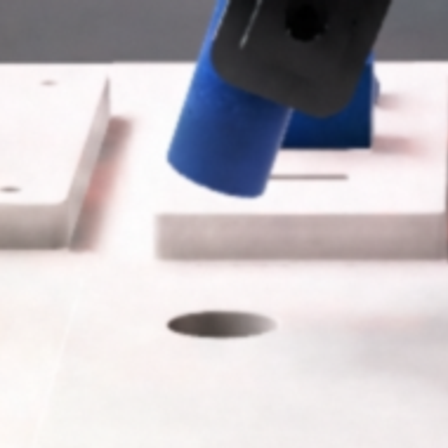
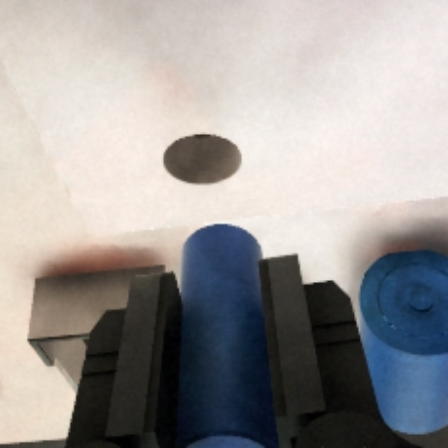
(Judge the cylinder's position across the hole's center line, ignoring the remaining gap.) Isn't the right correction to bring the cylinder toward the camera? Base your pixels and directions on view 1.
No
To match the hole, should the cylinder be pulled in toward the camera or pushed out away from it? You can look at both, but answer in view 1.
Pushed out
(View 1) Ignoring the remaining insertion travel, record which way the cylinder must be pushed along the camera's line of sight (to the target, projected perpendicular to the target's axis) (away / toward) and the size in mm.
Away, 3.3 mm
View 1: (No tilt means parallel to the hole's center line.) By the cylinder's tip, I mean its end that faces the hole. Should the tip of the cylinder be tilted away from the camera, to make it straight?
No
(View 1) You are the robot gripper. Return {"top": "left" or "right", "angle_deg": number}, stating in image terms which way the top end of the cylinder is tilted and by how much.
{"top": "right", "angle_deg": 19}
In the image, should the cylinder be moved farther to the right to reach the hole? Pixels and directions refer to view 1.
Yes
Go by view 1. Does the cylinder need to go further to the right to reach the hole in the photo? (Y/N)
Y
